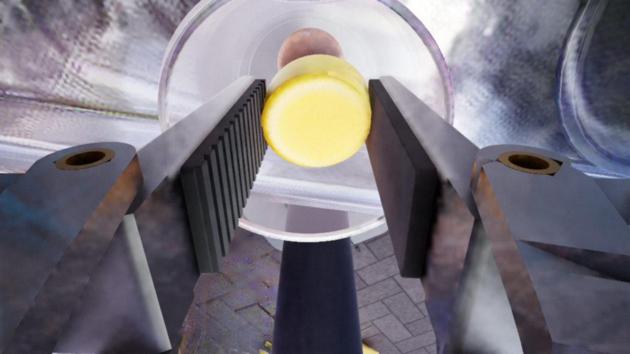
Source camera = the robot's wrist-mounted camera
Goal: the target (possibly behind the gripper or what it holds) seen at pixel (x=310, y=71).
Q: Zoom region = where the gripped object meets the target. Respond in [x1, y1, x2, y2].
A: [250, 30, 400, 180]
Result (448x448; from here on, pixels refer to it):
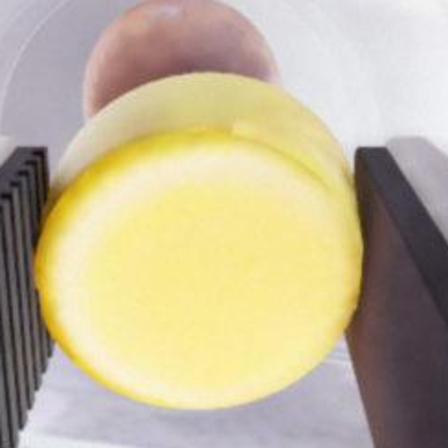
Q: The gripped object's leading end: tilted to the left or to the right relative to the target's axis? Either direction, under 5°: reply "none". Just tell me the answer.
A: none
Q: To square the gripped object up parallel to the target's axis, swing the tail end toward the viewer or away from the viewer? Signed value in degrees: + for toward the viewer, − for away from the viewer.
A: +7
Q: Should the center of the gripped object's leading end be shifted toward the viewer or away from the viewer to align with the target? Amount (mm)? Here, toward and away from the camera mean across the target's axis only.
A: Toward, 4.4 mm
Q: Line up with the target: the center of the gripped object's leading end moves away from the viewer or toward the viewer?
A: Toward
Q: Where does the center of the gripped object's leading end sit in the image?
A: (200, 215)
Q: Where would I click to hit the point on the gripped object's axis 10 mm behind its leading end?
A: (200, 266)
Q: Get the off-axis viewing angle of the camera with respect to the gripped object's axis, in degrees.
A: 29°
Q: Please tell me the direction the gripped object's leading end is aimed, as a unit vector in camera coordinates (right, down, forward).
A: [0.01, -0.66, 0.75]
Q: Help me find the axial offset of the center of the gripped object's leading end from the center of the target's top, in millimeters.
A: 16.7 mm
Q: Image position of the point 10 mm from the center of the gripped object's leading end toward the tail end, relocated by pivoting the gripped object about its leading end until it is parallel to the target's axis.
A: (200, 255)
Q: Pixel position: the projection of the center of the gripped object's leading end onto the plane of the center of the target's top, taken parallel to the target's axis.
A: (200, 160)
